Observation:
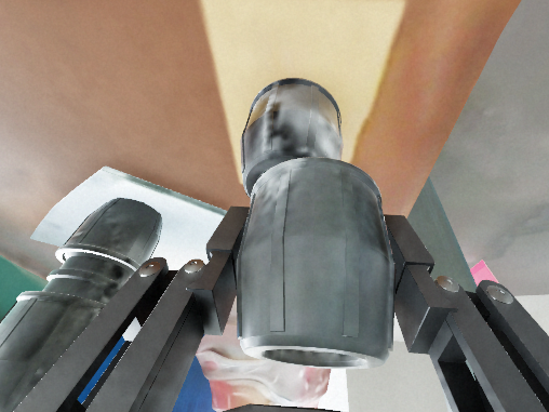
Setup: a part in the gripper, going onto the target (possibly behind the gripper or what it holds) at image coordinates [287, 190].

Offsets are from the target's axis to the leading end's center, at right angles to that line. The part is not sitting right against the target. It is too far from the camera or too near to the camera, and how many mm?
Too far from the camera, by 2.7 mm.
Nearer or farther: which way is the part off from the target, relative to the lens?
Farther
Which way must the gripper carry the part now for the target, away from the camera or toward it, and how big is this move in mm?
Toward the camera, 2.7 mm.
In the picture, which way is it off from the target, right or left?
right
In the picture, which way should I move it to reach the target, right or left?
left
